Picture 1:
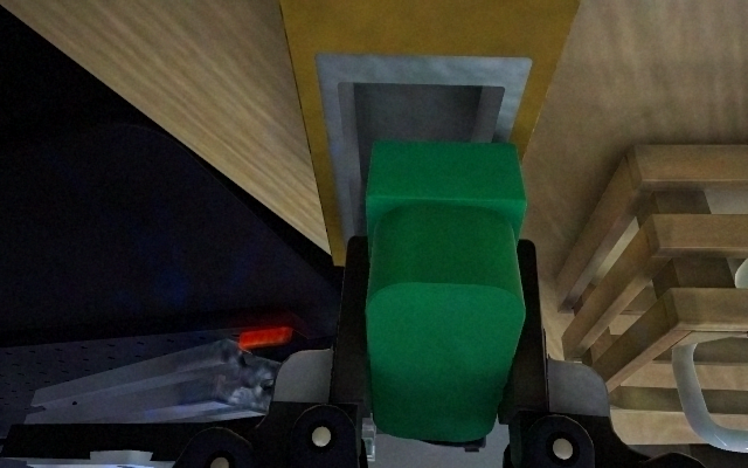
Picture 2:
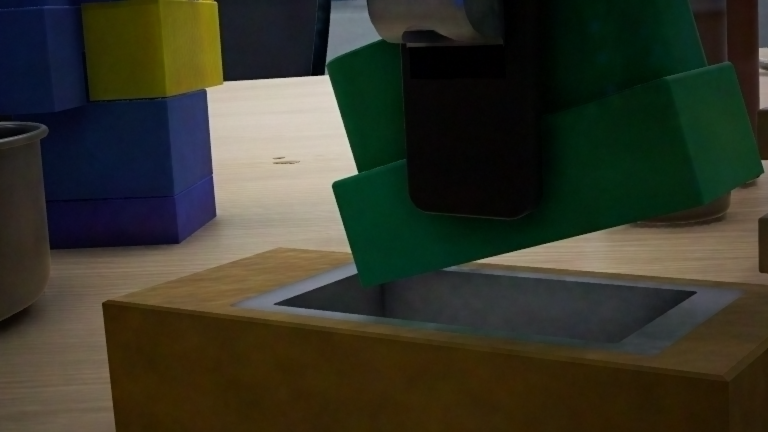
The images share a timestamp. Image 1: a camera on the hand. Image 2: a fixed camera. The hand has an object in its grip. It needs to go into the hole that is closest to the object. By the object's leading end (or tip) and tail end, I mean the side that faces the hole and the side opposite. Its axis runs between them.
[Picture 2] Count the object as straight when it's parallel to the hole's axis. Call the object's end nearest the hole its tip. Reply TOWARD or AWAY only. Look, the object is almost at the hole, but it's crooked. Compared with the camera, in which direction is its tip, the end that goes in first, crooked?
TOWARD

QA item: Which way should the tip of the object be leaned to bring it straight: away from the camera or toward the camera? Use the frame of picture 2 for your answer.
The tip should be leaned 7° away from the camera.

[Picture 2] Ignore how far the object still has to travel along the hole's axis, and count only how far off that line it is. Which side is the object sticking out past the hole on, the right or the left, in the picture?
right

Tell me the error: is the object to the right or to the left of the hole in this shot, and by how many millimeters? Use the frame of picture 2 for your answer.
To the right, 13.6 millimeters

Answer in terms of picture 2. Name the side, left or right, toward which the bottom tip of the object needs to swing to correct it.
left

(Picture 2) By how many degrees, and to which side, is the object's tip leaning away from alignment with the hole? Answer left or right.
14 degrees, right
